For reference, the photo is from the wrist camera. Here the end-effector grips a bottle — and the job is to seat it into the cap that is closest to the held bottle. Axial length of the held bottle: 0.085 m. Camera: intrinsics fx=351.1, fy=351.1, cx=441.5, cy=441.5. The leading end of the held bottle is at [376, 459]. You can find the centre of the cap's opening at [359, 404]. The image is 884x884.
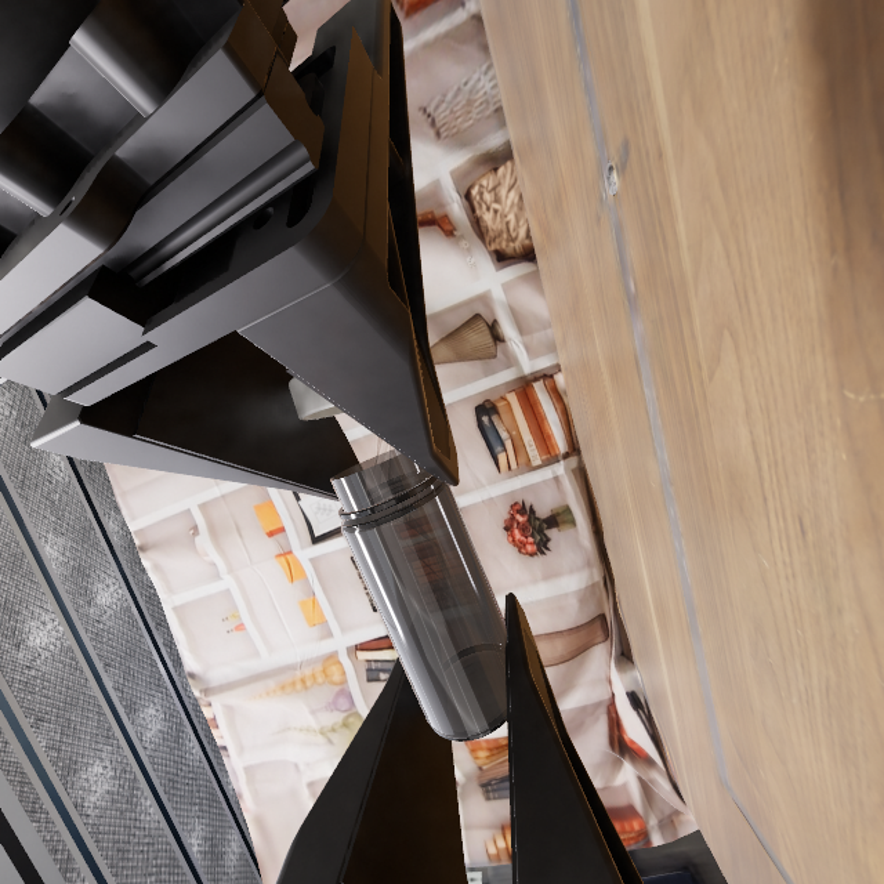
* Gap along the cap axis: 17.8 mm
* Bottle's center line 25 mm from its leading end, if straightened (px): [399, 534]
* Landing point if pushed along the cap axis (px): [359, 404]

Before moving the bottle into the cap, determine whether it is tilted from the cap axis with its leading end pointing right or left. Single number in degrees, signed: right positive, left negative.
-6

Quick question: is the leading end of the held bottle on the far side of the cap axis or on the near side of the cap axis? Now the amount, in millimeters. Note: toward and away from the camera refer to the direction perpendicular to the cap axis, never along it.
Can't tell exactly from this view: probably between 10.0 mm to the near side and 10.0 mm to the far side. A closer look or another angle would help.

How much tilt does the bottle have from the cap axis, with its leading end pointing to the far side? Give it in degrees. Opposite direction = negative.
-1
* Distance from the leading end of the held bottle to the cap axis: 0.7 mm
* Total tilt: 6 deg
